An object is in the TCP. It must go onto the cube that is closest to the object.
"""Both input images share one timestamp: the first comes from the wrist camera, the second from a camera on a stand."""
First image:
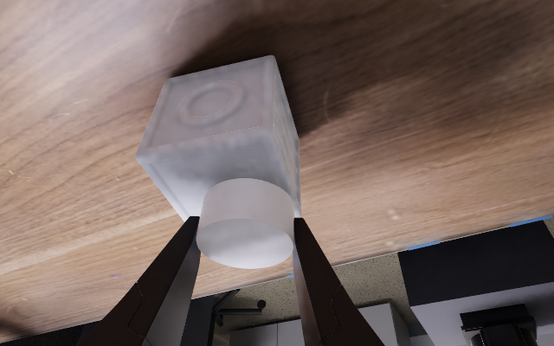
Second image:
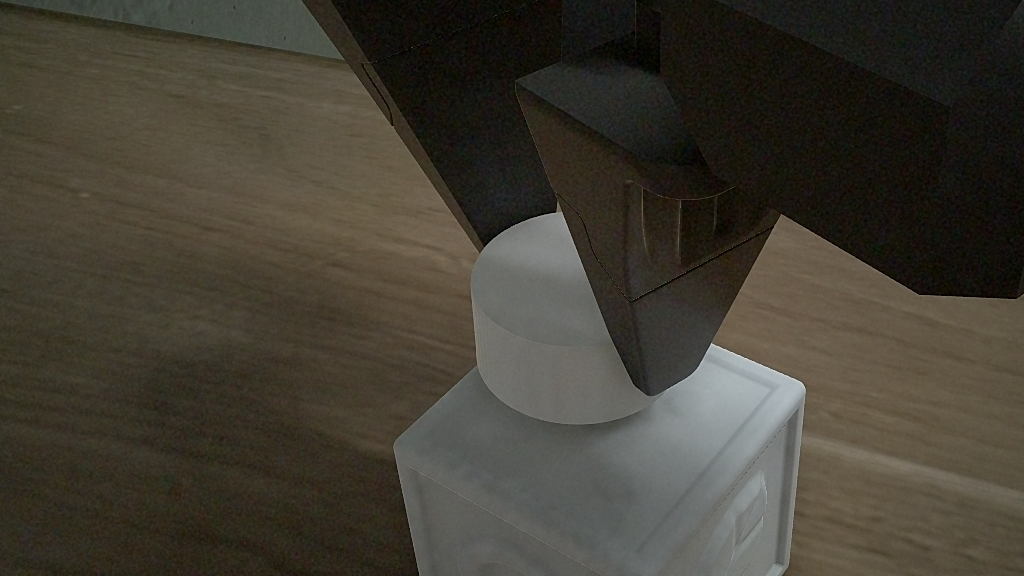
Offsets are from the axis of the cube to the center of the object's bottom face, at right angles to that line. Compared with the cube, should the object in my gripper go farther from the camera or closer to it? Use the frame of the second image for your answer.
It should go closer to the camera.
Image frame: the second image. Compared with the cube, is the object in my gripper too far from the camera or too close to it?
It's too far from the camera.
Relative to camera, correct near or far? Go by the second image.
Near
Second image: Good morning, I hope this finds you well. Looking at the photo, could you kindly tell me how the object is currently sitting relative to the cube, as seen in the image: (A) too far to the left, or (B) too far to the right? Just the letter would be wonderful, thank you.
A
